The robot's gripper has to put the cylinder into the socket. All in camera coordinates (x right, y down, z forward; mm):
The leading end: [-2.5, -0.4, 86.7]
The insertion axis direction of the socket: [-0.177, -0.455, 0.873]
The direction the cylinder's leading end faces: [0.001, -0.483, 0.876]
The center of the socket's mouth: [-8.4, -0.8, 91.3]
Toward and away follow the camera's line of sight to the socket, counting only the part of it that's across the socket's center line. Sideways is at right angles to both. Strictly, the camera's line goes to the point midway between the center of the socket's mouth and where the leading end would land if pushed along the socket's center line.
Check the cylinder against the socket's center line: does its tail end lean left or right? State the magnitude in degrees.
Left, 10 degrees
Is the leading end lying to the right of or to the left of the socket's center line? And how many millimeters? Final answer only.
Right, 5.4 mm
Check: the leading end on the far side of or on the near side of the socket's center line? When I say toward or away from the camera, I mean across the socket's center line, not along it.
Near side
